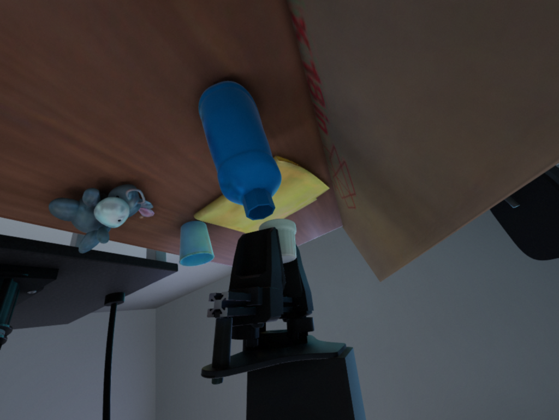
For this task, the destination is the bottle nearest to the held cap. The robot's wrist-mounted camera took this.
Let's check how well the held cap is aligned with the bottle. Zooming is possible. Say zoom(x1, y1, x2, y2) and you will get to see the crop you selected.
zoom(220, 160, 320, 260)
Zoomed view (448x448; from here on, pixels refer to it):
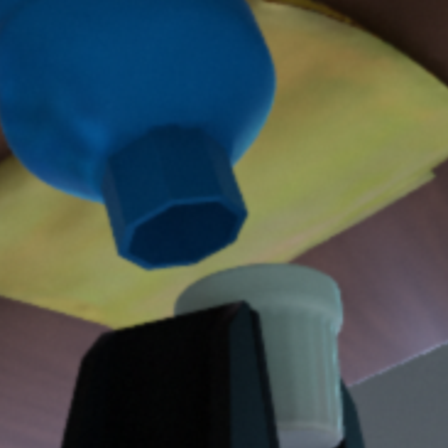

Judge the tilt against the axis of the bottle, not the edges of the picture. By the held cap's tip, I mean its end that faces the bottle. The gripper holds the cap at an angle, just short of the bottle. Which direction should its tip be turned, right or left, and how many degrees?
Left, 11.3 degrees

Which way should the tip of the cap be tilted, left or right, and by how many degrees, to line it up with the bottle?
Left, 11.3 degrees

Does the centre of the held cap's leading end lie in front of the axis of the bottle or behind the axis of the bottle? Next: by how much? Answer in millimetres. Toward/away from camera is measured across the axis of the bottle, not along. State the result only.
Behind, 8.7 mm

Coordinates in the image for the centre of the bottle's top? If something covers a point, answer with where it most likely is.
(183, 234)

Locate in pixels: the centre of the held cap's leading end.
(256, 298)

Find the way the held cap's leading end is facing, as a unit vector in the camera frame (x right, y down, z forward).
[-0.11, -0.87, 0.49]

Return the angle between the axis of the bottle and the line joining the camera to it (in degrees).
60.1°

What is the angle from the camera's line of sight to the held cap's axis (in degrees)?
65.6°

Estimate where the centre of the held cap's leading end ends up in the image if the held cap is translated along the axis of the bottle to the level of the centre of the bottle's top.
(238, 245)

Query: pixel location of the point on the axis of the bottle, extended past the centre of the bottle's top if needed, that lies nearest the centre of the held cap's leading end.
(200, 290)

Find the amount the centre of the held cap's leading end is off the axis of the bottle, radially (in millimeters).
11.6 mm
